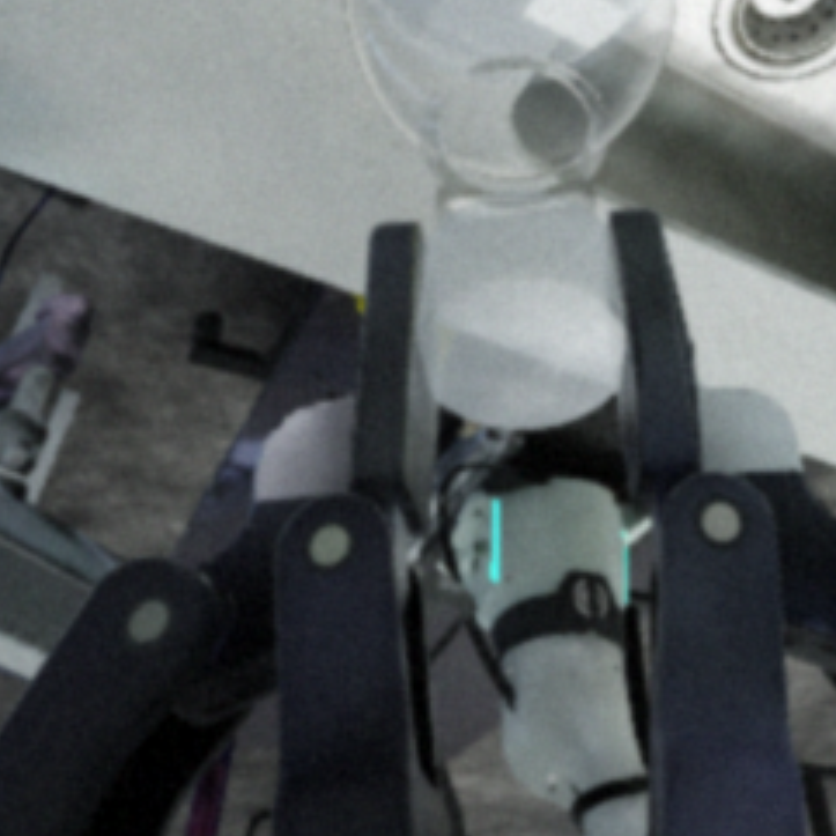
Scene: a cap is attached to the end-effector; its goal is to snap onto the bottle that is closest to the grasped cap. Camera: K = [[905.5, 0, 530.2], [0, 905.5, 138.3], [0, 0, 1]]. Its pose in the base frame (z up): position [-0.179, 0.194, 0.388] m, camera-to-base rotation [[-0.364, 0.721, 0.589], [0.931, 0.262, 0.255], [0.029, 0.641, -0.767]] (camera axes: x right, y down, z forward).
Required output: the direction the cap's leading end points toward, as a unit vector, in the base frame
[0.11, 0.04, -0.99]
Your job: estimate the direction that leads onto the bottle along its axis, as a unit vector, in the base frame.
[0.00, 0.00, -1.00]
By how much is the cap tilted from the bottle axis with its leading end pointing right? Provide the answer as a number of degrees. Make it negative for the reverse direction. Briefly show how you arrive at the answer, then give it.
Leading end at [521, 270]
10 mm back along its center line: [522, 318]
If it were straight, that would be at [522, 323]
The difference has a component of 0.4 px right
At about 7.12 px/mm, that's 0.4 / 7.12 = 0.1 mm
Its rear end leans asin(0.1 / 10) = 1° that way, so its leading end points left
Answer: -1
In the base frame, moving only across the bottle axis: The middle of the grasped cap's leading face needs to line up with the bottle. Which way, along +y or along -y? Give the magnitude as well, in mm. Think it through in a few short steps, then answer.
Move right ≈ -0.5 mm, along [-0.37, 0.93, 0.00]
Move to the far side ≈ -0.3 mm, along [0.93, 0.37, 0.00]
y: -0.5 × 0.93 + -0.3 × 0.37 = -0.6 mm
Answer: -y, 0.6 mm
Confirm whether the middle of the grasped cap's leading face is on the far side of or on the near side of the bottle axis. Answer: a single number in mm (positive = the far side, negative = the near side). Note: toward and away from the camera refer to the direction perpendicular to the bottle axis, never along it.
0.3
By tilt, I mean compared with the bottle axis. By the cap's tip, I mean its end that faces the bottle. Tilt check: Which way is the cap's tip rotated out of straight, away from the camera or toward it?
The tip is rotated 7° away from the camera.
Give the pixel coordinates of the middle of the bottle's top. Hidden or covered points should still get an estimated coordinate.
[514, 141]
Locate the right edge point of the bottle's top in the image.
[609, 138]
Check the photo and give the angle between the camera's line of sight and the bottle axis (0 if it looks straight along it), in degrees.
40°
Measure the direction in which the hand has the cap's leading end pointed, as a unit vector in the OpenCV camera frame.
[-0.03, -0.54, 0.84]
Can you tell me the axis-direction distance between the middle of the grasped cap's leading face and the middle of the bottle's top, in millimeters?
29.8 mm
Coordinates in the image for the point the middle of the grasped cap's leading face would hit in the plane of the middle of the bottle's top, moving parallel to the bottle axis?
[517, 142]
